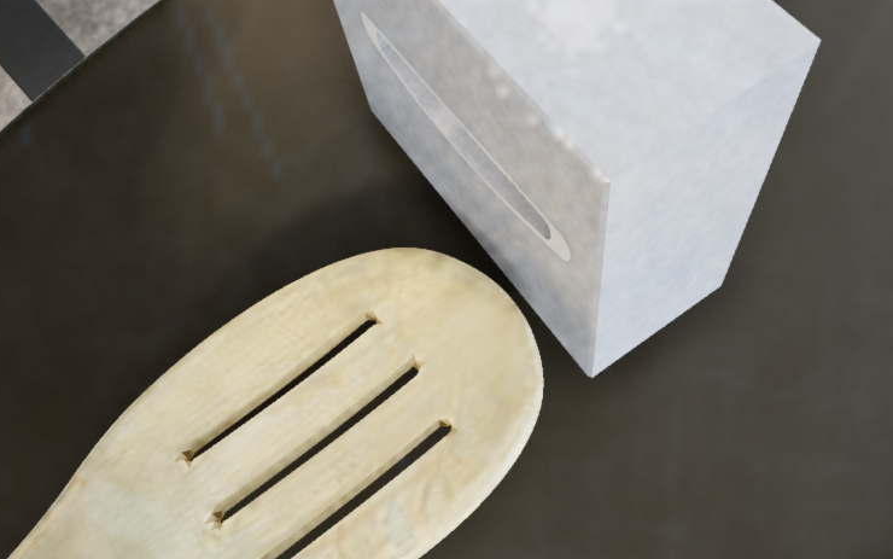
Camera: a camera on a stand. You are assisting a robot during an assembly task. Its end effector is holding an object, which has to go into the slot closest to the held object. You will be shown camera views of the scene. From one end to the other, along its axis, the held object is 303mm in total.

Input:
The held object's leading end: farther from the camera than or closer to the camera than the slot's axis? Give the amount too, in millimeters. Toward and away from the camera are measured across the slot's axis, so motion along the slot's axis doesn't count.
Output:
Farther, 5 mm
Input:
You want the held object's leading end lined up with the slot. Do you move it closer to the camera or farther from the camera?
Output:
Closer
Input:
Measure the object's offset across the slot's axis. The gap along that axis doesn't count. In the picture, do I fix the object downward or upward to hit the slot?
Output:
Fix it upward in the picture.
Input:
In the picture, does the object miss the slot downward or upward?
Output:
It misses downward in the picture.
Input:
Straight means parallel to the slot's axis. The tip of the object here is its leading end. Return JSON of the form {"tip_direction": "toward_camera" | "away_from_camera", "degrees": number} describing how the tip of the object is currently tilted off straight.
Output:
{"tip_direction": "away_from_camera", "degrees": 8}
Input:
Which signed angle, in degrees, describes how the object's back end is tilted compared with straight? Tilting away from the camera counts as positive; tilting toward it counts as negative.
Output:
-8°
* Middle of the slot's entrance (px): (458, 137)
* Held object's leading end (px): (508, 295)
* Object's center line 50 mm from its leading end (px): (298, 447)
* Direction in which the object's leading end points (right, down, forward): [0.79, -0.55, 0.27]
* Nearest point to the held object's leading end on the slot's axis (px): (424, 159)
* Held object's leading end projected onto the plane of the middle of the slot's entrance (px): (540, 273)
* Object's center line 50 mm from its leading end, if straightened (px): (295, 440)
